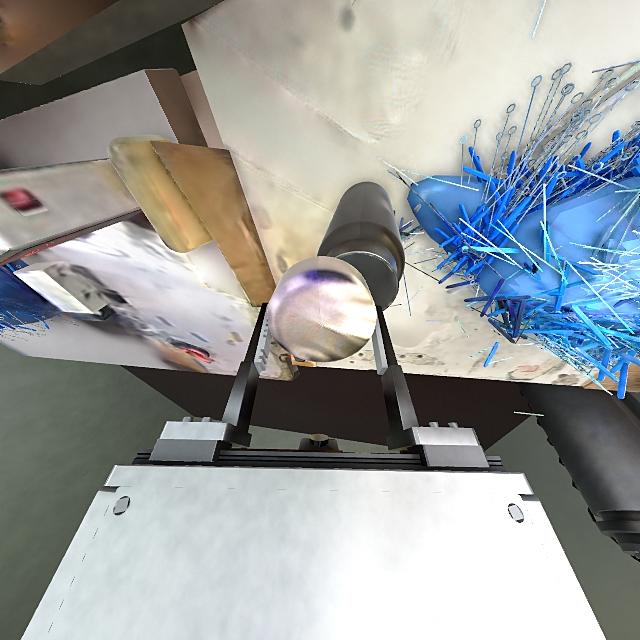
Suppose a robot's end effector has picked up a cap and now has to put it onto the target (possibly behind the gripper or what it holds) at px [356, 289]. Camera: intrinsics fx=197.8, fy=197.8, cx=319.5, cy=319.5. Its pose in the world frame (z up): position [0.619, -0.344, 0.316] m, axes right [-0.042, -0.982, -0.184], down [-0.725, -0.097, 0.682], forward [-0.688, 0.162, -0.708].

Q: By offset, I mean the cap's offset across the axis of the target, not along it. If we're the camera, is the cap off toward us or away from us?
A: away from us

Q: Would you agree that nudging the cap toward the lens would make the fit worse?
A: No

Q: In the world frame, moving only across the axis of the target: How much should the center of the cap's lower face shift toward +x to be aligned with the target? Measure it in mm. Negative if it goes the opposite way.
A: 5.1

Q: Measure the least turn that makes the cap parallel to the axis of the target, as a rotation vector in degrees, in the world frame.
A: [-9, -9, 0]

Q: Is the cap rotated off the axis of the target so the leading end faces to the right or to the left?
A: Left

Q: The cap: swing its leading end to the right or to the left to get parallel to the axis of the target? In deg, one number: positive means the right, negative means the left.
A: 8

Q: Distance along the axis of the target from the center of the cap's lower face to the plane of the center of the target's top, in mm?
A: 13.1 mm

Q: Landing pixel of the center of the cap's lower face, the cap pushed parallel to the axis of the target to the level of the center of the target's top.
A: (325, 292)

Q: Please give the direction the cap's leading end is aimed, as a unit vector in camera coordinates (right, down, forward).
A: [0.03, -0.57, 0.82]

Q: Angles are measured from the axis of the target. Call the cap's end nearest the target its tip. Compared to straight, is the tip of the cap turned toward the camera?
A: No

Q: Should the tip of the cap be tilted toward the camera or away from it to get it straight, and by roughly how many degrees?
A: Toward the camera, 10°

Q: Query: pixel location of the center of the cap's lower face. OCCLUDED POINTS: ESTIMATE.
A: (322, 303)
